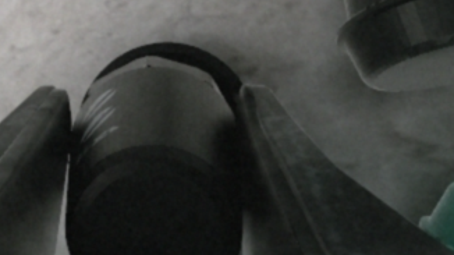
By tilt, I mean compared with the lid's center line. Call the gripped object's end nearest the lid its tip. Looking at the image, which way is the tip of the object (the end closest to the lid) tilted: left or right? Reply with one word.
left

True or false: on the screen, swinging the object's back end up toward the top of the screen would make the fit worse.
False

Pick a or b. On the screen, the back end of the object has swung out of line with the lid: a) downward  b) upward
a
